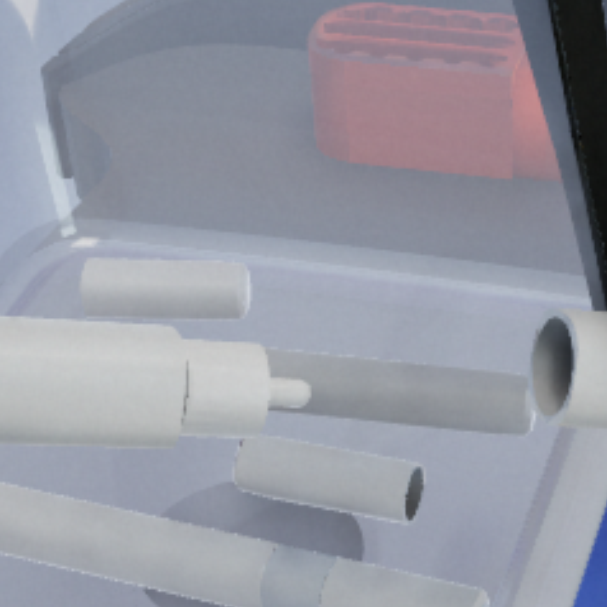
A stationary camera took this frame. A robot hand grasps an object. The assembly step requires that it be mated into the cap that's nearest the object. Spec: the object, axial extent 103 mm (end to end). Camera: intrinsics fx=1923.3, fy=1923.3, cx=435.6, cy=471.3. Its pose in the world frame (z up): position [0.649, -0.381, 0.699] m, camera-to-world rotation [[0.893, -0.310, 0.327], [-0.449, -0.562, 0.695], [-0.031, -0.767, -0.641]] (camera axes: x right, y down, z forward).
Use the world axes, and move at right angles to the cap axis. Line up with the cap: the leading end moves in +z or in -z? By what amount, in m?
0.0073 m +z
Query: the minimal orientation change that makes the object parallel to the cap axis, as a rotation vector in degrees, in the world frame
[-1, 0, -2]
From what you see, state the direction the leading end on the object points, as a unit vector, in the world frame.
[0.94, -0.17, -0.29]
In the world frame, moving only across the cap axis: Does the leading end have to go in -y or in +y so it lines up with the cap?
-y
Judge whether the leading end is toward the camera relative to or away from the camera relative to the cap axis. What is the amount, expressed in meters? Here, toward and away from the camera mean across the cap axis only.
0.0066 m away
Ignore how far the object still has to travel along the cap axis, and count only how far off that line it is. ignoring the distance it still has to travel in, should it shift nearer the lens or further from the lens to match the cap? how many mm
nearer the lens, 6.6 mm
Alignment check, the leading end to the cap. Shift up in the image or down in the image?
Up
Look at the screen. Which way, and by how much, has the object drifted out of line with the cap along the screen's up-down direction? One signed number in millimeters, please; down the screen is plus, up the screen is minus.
+4.7 mm
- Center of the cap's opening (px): (552, 366)
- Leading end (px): (310, 393)
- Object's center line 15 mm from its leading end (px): (176, 387)
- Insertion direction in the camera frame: [0.94, 0.04, 0.35]
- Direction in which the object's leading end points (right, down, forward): [0.93, 0.03, 0.38]
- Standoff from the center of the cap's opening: 0.0257 m
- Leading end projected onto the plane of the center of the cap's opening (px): (526, 406)
